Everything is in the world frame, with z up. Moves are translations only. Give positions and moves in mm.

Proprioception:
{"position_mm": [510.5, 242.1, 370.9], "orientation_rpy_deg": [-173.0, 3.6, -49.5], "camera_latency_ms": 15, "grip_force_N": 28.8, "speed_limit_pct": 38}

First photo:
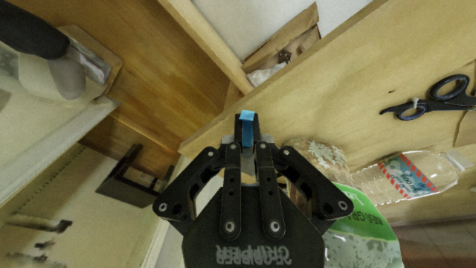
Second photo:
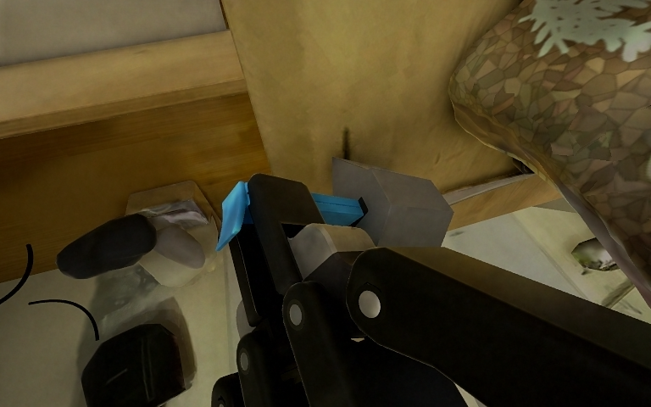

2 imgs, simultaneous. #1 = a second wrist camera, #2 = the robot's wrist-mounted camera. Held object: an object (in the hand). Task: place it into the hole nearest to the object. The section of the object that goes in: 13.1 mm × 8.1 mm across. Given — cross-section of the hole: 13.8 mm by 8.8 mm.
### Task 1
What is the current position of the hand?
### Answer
[510.5, 242.1, 370.9]

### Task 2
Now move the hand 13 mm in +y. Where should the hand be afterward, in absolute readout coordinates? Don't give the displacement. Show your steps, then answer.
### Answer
Now at [510.5, 242.1, 370.9]
Move by [0.0, 13.0, 0.0]
x: 510.5 + 0.0 = 510.5
y: 242.1 + 13.0 = 255.1
z: 370.9 + 0.0 = 370.9
So: [510.5, 255.1, 370.9]
